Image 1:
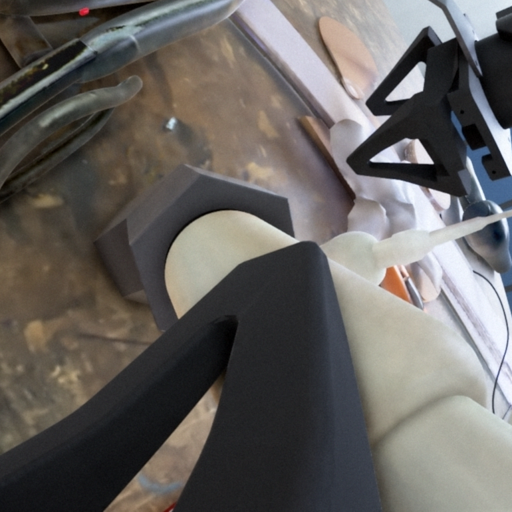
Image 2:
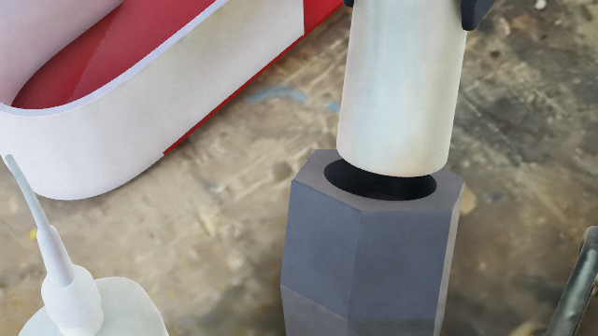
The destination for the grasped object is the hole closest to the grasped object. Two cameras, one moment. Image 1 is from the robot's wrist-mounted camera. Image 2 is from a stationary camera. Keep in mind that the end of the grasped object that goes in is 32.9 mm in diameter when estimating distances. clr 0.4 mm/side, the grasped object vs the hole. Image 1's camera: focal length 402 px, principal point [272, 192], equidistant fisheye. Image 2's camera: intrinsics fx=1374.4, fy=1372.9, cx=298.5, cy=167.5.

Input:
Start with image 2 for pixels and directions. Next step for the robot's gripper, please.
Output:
Move the grasped object 2.2 mm left. Then push it straight in.
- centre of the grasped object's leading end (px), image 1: [224, 269]
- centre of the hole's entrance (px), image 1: [223, 266]
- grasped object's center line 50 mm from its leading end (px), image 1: [310, 363]
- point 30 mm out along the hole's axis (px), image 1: [258, 309]
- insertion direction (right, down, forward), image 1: [-0.37, -0.16, 0.92]
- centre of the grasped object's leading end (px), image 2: [390, 157]
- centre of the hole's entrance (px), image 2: [380, 178]
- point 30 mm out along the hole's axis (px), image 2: [393, 82]
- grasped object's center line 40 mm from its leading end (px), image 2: [409, 27]
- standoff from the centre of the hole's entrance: 7.2 mm
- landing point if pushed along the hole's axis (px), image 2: [387, 179]
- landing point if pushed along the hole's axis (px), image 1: [218, 260]
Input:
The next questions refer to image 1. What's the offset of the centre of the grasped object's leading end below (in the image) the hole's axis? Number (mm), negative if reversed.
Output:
-1.8
